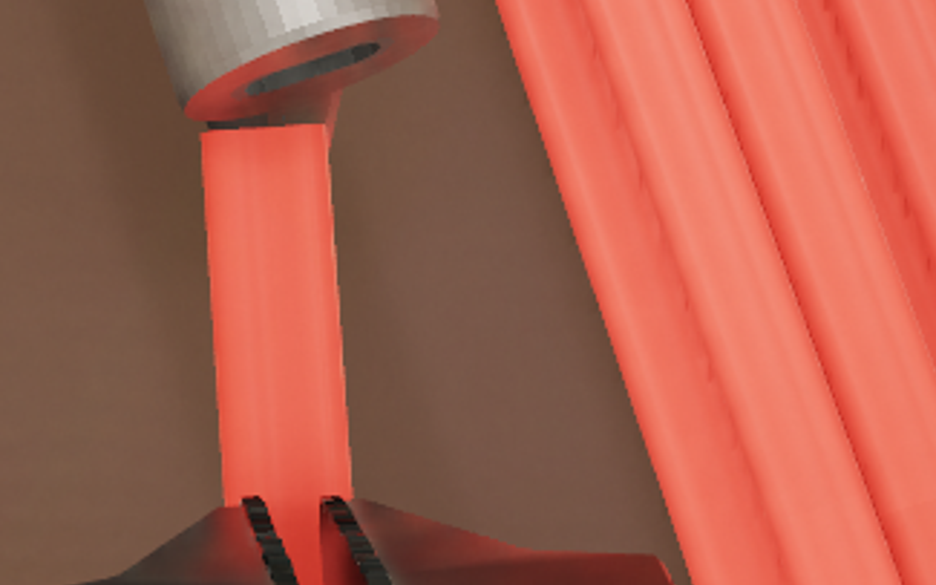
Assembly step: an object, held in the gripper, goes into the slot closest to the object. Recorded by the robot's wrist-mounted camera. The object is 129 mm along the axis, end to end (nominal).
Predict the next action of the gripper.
Tilt the object's back end 15 deg right and 7 deg toward the camera, pivoting on its leading end. Shift the object 3.5 mm right and 2.6 mm toward the camera. Then slide it straight in.
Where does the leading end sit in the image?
(263, 129)
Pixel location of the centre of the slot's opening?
(312, 68)
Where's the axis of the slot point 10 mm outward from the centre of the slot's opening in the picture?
(375, 249)
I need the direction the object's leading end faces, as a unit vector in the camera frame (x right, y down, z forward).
[-0.07, -0.97, 0.22]
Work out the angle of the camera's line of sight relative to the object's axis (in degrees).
85 deg
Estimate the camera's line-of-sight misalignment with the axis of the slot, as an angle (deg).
77 deg
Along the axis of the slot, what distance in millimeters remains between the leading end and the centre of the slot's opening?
1.6 mm
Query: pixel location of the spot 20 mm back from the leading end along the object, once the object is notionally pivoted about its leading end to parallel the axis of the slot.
(389, 496)
